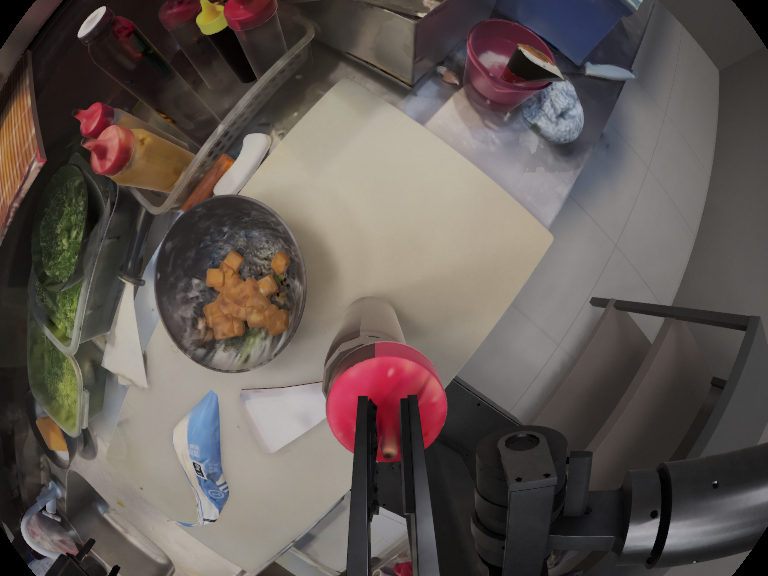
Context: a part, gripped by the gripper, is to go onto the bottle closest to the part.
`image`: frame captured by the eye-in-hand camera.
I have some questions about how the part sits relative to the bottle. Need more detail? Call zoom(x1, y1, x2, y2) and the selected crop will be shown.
zoom(260, 280, 510, 530)
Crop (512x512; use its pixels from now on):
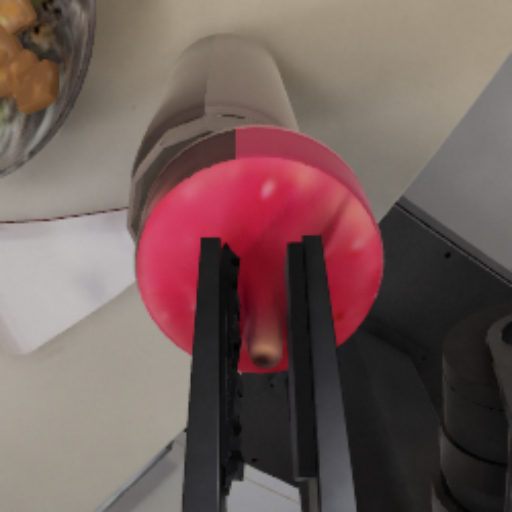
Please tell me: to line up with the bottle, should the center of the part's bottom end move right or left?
Left
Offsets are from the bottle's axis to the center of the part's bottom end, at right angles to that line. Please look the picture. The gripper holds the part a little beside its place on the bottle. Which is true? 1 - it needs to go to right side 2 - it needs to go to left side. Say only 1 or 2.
2
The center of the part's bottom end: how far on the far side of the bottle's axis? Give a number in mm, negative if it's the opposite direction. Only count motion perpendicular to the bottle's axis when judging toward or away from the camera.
-1.0
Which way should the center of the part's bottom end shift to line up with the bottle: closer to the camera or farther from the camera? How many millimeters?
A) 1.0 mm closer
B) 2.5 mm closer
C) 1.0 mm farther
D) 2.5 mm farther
C
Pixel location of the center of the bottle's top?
(220, 218)
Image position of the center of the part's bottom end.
(256, 237)
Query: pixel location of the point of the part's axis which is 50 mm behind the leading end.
(263, 335)
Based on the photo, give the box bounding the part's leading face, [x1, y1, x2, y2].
[140, 125, 371, 335]
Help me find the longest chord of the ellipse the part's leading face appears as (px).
231 px
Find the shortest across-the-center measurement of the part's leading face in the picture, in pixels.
209 px
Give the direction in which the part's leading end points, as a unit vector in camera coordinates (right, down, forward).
[-0.02, -0.05, 1.00]
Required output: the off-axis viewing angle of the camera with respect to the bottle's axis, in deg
21°
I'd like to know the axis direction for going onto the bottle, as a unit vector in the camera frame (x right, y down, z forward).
[-0.02, -0.04, 1.00]
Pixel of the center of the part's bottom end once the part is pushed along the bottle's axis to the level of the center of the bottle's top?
(255, 215)
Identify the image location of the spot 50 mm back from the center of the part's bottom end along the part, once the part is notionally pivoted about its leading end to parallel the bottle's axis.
(264, 334)
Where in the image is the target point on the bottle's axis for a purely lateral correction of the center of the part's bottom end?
(218, 240)
